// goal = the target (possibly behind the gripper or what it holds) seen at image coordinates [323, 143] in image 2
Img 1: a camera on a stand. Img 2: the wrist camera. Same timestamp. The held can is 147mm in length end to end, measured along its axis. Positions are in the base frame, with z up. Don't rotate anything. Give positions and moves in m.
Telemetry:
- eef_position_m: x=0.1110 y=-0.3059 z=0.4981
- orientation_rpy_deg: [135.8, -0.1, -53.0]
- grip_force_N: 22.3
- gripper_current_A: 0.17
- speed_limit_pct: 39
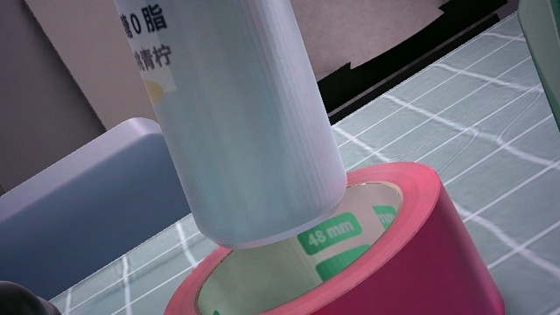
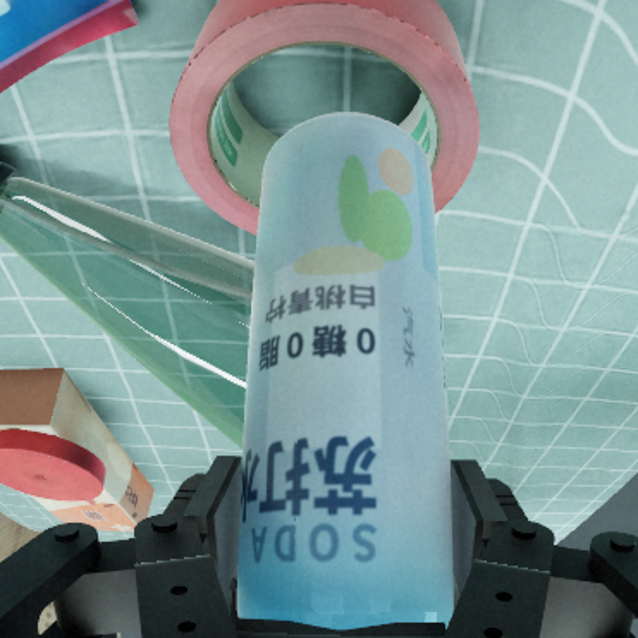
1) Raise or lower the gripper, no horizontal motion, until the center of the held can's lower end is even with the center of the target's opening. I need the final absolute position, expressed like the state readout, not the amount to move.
x=0.1110 y=-0.3059 z=0.4904
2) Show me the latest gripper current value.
0.17 A
